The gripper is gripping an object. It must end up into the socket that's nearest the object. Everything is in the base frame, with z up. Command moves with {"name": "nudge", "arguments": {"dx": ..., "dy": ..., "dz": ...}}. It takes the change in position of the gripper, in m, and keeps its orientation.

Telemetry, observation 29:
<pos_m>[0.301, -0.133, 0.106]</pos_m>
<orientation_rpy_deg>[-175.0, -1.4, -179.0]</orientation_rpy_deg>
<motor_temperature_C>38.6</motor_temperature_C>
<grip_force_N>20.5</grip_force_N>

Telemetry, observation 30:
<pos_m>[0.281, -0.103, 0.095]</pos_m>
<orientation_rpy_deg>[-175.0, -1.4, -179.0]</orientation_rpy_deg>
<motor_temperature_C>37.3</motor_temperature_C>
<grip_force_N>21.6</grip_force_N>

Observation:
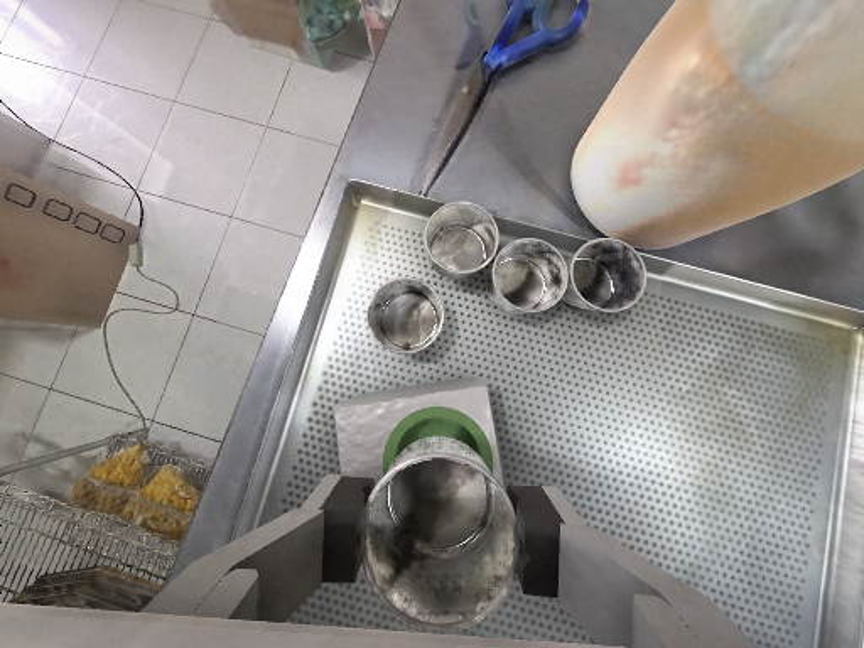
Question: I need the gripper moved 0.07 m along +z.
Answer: {"name": "nudge", "arguments": {"dx": 0.000, "dy": 0.000, "dz": 0.070}}
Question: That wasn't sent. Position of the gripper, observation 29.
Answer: [0.301, -0.133, 0.106]
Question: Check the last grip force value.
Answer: 21.6 N
